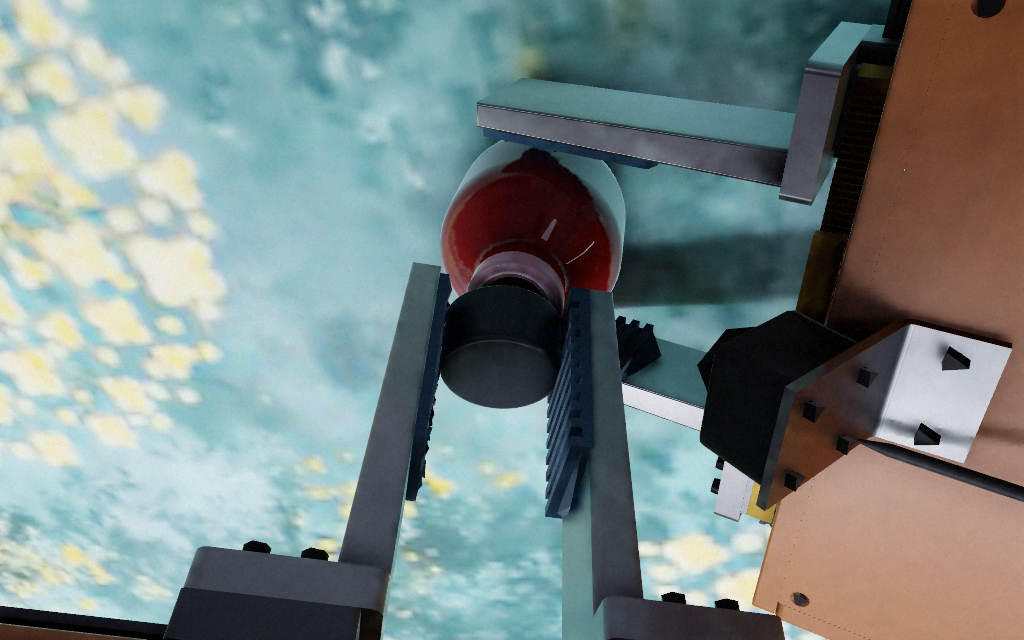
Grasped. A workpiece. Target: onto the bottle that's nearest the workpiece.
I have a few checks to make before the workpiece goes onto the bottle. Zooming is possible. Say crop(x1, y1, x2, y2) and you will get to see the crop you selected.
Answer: crop(410, 210, 580, 380)
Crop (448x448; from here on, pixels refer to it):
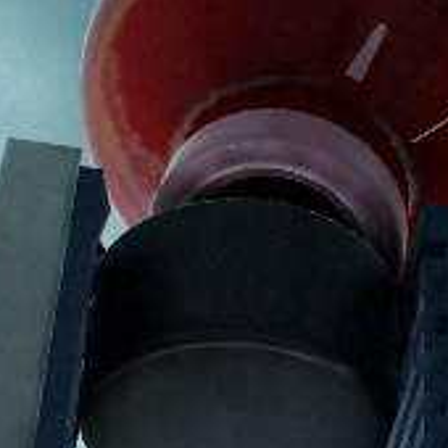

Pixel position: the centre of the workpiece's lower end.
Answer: [245, 304]

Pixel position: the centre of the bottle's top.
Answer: [273, 255]

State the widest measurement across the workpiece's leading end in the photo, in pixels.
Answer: 311

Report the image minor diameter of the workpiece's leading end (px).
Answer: 203

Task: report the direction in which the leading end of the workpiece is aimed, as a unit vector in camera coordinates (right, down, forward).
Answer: [0.05, -0.75, 0.66]

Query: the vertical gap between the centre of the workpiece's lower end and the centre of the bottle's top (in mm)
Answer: 4

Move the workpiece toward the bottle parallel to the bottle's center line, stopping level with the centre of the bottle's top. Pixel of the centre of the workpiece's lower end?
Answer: [253, 277]

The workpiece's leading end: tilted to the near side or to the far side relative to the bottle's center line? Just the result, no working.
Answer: Near side

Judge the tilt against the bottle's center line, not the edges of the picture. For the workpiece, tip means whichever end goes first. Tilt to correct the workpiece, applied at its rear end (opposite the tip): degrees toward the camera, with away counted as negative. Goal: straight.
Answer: 14°

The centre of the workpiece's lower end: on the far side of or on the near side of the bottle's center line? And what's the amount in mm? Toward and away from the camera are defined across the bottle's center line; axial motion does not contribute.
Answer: 3 mm to the far side

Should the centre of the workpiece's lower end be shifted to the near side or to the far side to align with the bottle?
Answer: Near side

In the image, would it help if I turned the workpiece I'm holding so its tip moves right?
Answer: Yes
